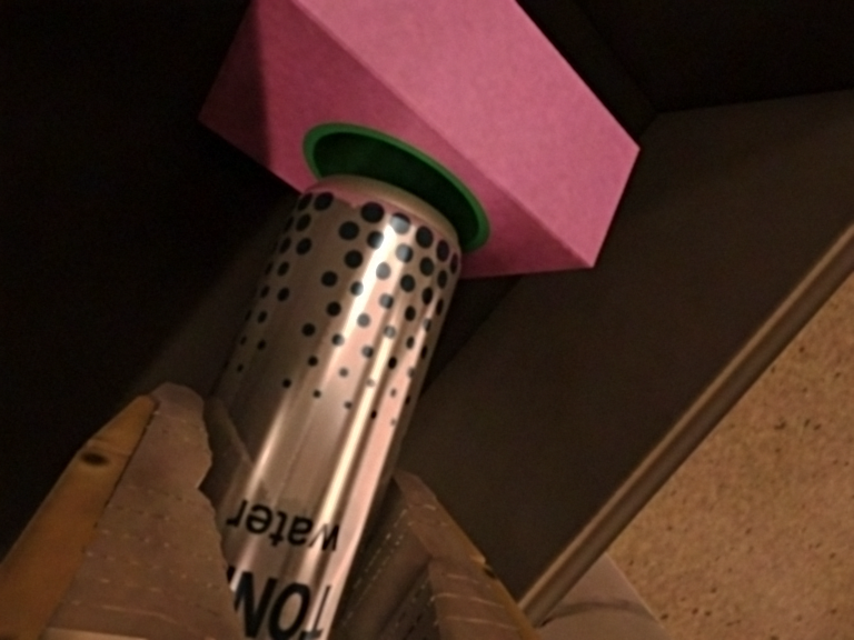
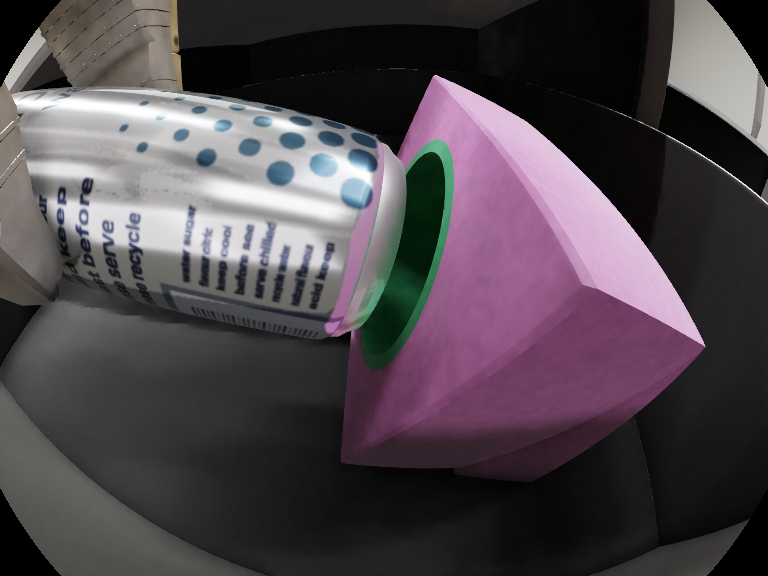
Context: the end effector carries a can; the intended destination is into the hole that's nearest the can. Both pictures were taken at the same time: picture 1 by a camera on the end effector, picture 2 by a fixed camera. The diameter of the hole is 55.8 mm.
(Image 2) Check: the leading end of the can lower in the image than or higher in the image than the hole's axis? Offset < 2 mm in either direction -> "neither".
neither

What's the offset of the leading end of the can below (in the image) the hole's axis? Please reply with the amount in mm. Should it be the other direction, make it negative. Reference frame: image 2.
0

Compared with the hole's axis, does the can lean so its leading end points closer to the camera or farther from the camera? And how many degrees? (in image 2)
6° farther

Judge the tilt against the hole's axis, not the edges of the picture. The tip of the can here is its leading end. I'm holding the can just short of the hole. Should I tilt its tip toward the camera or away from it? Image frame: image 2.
Toward the camera.

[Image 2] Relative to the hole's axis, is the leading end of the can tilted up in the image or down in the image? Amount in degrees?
1° up

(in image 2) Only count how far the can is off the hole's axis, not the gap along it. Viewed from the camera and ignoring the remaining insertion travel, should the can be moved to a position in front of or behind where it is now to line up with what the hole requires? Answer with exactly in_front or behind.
behind
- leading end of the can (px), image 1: (386, 217)
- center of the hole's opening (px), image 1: (395, 197)
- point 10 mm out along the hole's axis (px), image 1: (381, 224)
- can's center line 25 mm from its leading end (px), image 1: (357, 291)
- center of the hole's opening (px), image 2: (394, 251)
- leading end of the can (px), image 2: (369, 242)
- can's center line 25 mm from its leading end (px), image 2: (274, 219)
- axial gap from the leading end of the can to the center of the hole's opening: 7 mm
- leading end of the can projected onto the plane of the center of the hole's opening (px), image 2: (395, 250)
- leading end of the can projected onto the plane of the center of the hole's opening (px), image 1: (397, 197)

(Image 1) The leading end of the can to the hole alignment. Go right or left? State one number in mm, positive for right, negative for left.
-1

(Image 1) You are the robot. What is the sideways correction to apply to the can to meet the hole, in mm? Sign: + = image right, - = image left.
-1 mm

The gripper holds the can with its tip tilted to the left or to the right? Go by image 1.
The tip is tilted to the left.

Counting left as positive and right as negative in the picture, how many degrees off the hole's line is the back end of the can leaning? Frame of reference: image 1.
-6°
